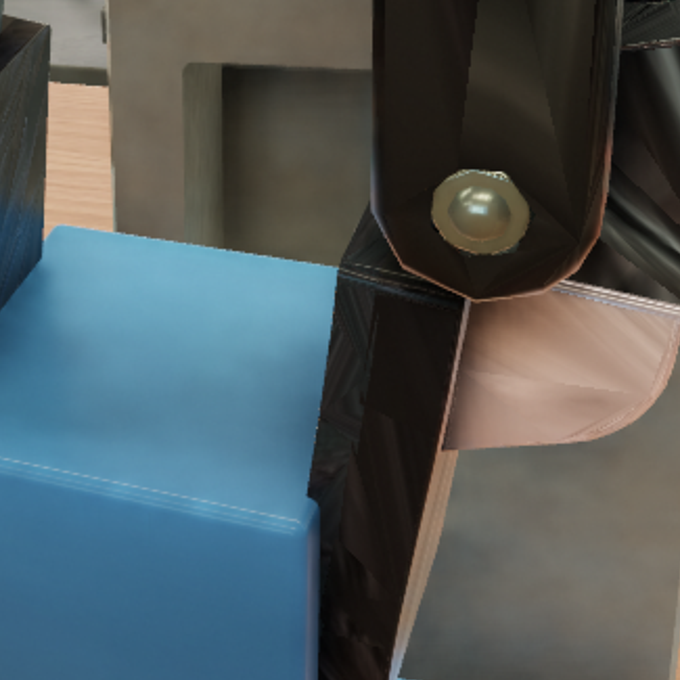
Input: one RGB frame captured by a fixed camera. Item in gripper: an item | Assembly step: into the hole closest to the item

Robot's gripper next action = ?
Tilt the item's rear end 3 degrees right and 10 degrees closer to the camera, pivoting on its leading end. Turn it 2 degrees counterclockwise, as seen from its rear end. Shift the item 4 mm right. Then slide it straight in.
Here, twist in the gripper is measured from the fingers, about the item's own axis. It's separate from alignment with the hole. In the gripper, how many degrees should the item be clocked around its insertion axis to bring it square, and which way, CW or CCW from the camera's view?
6° CW
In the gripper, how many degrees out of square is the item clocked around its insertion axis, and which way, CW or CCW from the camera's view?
6° CCW
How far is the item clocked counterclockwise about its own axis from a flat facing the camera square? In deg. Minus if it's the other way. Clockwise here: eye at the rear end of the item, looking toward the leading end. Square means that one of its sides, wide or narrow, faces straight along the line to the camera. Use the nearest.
23
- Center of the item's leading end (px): (231, 400)
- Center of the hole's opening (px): (354, 237)
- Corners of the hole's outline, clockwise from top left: (181, 60), (544, 77), (522, 409), (187, 376)
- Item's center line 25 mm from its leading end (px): (119, 605)
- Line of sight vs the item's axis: 40 degrees
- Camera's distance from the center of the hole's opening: 17.2 cm
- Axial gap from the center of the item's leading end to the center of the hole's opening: 36 mm
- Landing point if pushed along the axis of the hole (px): (306, 235)
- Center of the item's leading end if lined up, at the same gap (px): (289, 405)
